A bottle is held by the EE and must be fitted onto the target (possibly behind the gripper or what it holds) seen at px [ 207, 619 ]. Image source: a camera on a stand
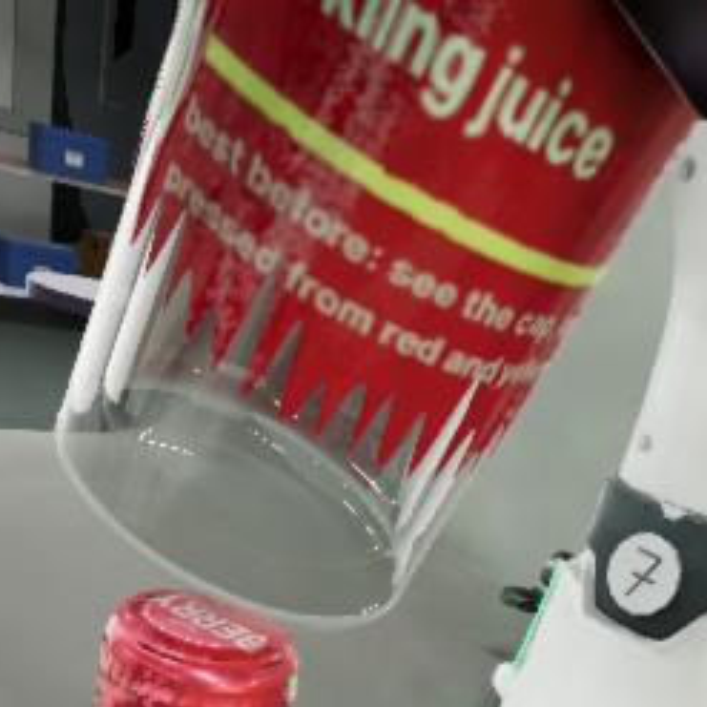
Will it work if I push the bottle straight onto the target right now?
No. Tilt the bottle's upper end 13 deg to the left and 14 deg further from the camera, pivoting on its leading end. Shift the bottle 1.2 mm to the left and 14.3 mm nearer to the camera. Then slide it straight on.
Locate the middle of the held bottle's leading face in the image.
[232, 519]
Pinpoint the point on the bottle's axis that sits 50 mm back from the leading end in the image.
[400, 153]
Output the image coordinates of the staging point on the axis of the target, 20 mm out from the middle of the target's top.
[230, 475]
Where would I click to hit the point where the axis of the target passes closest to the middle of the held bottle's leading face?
[218, 549]
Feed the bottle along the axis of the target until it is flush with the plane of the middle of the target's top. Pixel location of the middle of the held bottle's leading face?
[221, 584]
